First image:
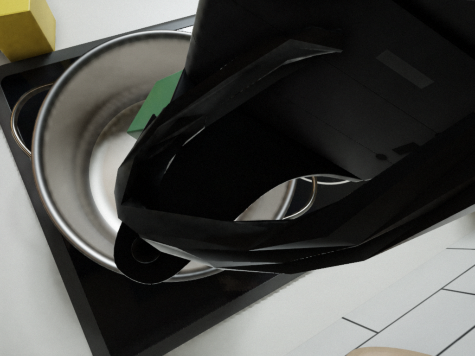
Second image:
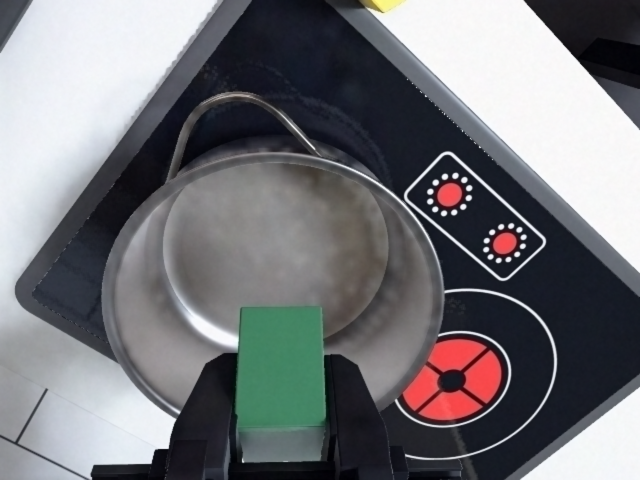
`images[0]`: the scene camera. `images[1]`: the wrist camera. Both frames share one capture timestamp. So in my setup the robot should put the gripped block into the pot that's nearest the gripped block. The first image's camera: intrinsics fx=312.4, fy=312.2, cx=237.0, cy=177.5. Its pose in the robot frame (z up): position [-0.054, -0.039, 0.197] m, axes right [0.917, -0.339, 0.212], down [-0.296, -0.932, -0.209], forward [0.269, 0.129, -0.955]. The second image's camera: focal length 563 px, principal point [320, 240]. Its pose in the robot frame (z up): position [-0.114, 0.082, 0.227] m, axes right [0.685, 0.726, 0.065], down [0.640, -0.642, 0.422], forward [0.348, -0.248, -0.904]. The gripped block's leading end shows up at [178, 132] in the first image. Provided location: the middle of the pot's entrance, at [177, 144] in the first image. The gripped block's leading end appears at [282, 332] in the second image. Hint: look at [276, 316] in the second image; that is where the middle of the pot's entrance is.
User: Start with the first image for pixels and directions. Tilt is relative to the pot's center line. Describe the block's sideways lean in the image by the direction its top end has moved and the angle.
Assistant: Right, 27°
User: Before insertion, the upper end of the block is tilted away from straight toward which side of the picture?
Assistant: Right
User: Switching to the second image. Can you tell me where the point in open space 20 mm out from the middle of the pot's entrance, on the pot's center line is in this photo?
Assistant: [276, 350]
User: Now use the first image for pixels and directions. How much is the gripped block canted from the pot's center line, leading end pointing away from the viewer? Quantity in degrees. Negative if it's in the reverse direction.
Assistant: 13
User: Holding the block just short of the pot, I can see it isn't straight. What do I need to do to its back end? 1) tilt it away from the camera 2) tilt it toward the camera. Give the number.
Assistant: 1
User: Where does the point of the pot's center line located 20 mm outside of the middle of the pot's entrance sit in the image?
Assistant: [178, 129]
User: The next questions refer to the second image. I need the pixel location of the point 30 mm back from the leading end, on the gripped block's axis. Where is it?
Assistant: [281, 421]
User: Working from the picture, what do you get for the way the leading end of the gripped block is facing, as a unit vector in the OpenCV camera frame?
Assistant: [-0.03, -0.82, 0.57]
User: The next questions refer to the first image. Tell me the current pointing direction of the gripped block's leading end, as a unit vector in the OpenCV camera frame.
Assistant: [-0.62, -0.05, 0.78]
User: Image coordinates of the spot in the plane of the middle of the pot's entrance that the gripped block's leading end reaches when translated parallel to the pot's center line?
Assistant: [177, 140]
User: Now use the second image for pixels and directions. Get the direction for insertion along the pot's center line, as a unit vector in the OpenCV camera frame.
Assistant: [-0.06, -0.42, 0.90]
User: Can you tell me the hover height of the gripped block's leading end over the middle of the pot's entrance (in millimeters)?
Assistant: 10.9 mm
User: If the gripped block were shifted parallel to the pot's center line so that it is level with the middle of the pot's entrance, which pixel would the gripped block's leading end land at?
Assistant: [281, 315]
